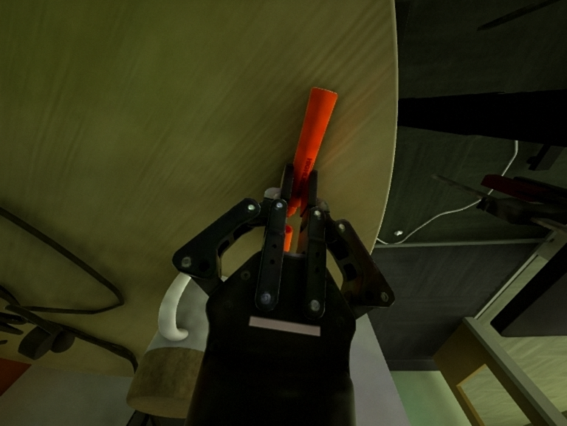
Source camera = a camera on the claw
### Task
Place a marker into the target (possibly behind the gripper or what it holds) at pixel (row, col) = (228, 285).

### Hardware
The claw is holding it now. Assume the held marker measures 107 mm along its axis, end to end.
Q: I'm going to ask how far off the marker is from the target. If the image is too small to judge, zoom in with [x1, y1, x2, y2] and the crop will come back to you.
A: [240, 170, 340, 270]
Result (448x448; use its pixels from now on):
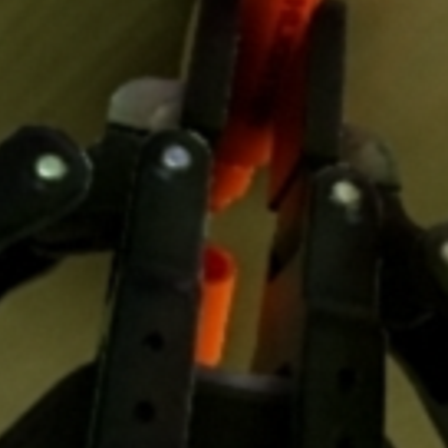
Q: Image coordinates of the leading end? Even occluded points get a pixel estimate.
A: (210, 215)
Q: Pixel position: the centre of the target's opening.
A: (202, 263)
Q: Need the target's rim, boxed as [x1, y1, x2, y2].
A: [176, 248, 227, 280]
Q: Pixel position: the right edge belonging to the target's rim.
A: (228, 267)
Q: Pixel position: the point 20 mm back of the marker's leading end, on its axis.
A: (232, 139)
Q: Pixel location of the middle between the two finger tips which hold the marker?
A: (266, 14)
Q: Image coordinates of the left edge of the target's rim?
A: (176, 259)
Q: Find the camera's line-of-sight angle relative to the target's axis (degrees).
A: 54
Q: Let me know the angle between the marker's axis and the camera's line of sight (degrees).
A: 56
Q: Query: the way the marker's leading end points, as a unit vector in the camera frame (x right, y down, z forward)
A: [-0.23, 0.81, 0.53]
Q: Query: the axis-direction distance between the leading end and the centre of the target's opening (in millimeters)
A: 14
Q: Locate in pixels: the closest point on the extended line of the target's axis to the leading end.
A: (210, 212)
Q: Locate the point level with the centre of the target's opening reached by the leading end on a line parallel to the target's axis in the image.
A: (202, 267)
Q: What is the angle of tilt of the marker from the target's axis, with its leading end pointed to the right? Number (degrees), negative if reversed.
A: -7
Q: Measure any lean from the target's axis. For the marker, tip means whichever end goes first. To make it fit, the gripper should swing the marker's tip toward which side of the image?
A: Right
